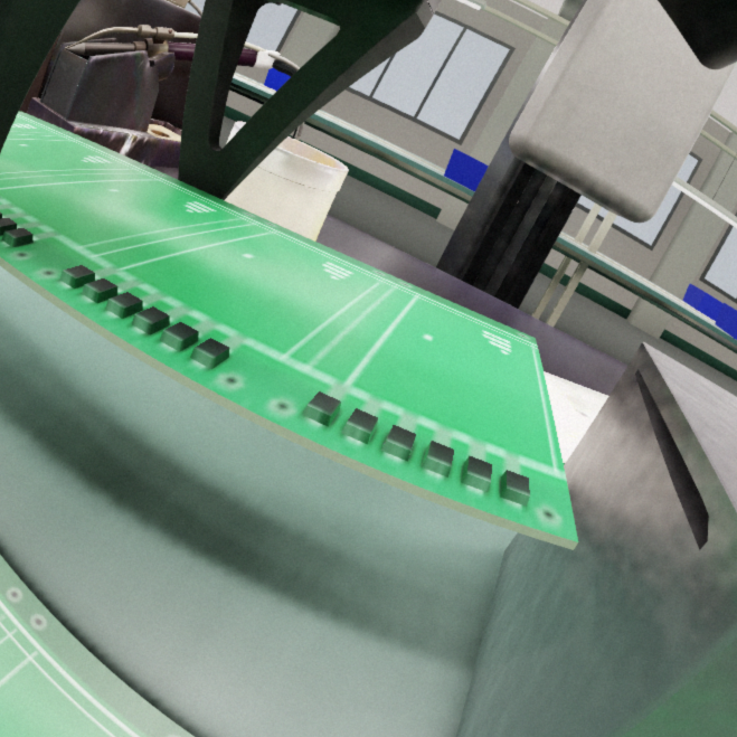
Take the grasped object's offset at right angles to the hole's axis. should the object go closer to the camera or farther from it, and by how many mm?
farther from the camera, 3.9 mm
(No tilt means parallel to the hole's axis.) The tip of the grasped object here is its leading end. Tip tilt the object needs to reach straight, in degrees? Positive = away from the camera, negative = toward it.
-8°
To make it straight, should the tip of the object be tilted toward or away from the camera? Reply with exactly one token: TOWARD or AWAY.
TOWARD
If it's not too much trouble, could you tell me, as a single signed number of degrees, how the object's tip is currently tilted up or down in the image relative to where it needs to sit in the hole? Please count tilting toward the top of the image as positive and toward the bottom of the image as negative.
+6°
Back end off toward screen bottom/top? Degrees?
Toward screen bottom, 6°
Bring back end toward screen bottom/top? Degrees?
Toward screen top, 6°
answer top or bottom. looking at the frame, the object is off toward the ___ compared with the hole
bottom
